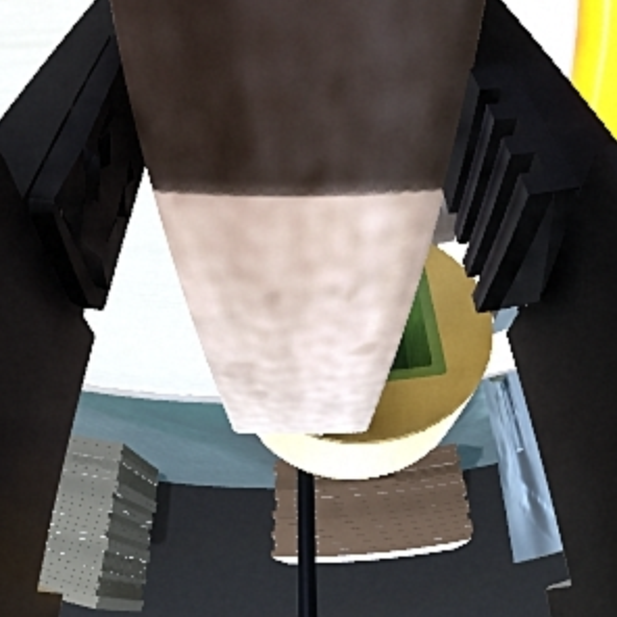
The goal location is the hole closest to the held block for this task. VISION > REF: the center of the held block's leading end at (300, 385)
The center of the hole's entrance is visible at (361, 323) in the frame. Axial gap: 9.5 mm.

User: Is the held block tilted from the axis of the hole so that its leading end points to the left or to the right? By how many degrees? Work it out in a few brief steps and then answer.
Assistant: Leading end at (300, 385)
50 mm back along its center line: (299, 292)
If it were straight, that would be at (295, 285)
The difference has a component of 4.7 px to the right
At about 5.66 px/mm, that's 4.7 / 5.66 = 0.8 mm
Its tail end leans asin(0.8 / 50) = 1° that way, so its leading end points to the left
=> Left, 1°

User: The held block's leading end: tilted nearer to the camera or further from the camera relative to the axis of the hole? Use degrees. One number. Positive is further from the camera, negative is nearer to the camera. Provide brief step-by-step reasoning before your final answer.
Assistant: Leading end at (300, 385)
50 mm back along its center line: (299, 292)
If it were straight, that would be at (295, 285)
The difference has a component of 7.0 px nearer to the camera
At about 4.5 px/mm, that's 7.0 / 4.5 = 1.6 mm
Its tail end leans asin(1.6 / 50) = 2° that way, so its leading end points further from the camera
=> 2

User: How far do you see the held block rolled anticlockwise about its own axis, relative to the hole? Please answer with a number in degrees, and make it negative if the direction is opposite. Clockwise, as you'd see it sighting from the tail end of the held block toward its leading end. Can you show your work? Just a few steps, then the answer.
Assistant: Across its leading end, its midline runs from (236, 384) to (363, 383)
Matched to the hole, that would run from (236, 384) to (363, 382)
So it's rolled about 0°
=> 0

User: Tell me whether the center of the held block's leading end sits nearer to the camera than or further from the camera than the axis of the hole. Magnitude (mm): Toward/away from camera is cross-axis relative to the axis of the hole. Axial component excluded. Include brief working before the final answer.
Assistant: Leading end at (300, 385), hole at (361, 323)
Gap along the axis ≈ 9.5 mm
Pushed straight in, it lands at (300, 397)
Its miss has a component of 77.5 px nearer to the camera
Scale that way ≈ 3.05 px/mm
Offset = 77.5 / 3.05 = 25.4 mm
=> Nearer, 25.4 mm
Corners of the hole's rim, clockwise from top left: (297, 280), (414, 273), (432, 365), (298, 375)
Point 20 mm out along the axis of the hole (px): (366, 288)
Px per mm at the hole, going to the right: 3.5
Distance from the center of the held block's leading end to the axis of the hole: 29.5 mm
